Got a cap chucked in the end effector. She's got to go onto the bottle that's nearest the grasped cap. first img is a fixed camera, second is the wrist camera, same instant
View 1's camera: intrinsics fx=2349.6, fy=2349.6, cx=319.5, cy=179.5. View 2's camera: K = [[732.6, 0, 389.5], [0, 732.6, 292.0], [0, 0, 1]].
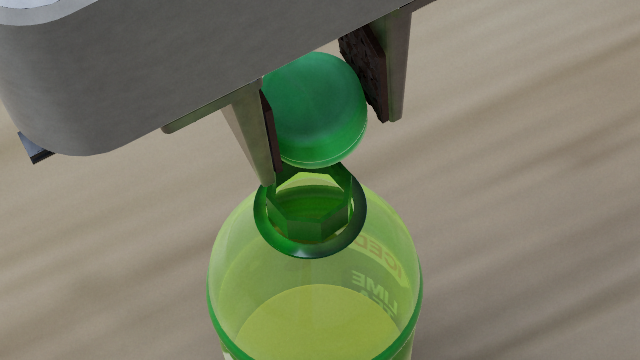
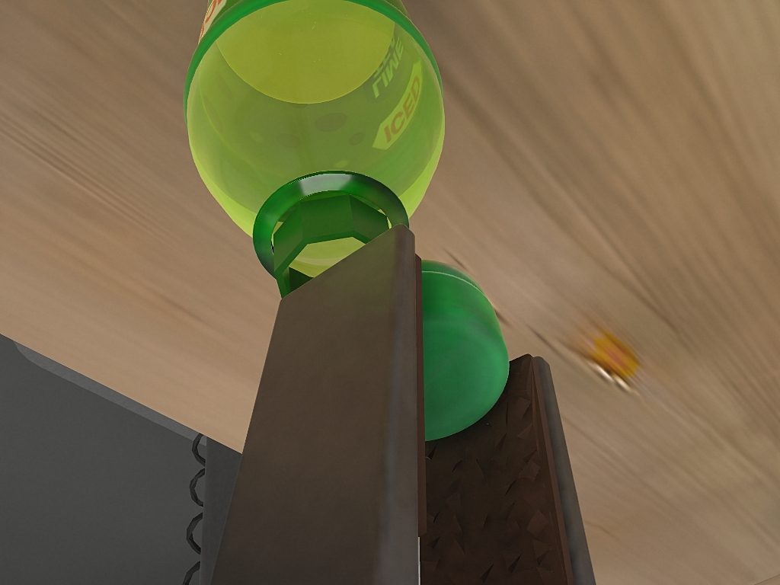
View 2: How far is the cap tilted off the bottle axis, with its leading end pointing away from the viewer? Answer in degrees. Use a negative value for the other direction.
7.1
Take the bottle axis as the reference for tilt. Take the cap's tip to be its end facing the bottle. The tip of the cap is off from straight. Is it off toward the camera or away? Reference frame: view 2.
away
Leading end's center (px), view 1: [315, 122]
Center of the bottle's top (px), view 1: [308, 185]
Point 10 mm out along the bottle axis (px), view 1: [307, 168]
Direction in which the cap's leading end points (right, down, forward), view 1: [0.14, 0.48, 0.86]
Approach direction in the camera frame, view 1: [0.02, 0.48, 0.88]
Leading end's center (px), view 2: [410, 326]
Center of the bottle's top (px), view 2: [338, 280]
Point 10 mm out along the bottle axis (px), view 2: [342, 317]
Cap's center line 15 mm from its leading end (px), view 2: [424, 383]
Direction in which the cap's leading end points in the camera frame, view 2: [-0.12, -0.58, 0.80]
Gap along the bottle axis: 14.6 mm
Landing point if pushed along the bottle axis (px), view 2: [398, 273]
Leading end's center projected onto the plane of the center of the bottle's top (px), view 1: [316, 148]
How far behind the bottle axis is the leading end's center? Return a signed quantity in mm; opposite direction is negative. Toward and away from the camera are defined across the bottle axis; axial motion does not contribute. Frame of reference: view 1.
11.5
